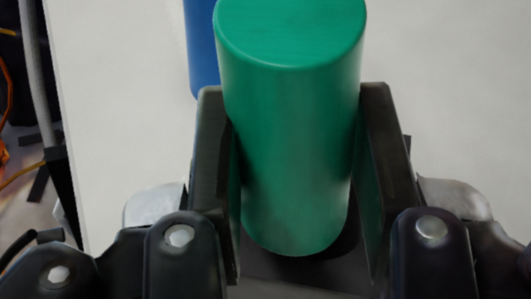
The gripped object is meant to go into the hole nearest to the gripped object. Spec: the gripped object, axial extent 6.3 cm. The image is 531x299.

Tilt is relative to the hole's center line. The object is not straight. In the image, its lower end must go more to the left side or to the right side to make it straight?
left

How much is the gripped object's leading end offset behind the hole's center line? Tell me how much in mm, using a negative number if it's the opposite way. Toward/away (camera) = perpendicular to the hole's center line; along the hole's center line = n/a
-6.1

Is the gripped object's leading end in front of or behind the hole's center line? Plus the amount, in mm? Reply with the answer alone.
In front, 6.1 mm
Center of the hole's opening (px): (310, 204)
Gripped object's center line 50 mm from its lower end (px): (291, 64)
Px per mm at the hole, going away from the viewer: 3.2
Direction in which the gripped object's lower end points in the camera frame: [0.05, 0.63, 0.78]
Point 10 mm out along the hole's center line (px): (314, 182)
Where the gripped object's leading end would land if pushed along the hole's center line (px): (292, 221)
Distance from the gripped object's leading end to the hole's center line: 7.3 mm
